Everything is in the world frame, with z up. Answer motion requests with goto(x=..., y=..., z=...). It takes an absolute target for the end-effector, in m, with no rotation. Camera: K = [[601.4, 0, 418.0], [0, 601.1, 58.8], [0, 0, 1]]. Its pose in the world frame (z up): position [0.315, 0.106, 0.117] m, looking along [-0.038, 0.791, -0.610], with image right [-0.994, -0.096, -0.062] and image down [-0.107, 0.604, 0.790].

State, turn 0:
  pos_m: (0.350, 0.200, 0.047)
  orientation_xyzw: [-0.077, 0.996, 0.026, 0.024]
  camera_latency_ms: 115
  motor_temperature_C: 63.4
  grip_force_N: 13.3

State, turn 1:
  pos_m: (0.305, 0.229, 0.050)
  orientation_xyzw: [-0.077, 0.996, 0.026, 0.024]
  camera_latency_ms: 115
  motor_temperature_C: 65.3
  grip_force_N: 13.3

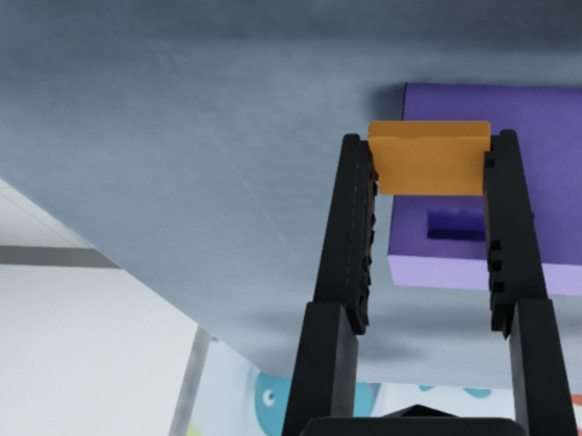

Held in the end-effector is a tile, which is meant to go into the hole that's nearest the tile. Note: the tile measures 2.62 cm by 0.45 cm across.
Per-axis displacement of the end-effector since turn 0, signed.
(-0.045, 0.029, 0.003)
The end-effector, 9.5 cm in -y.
goto(x=0.305, y=0.134, z=0.050)
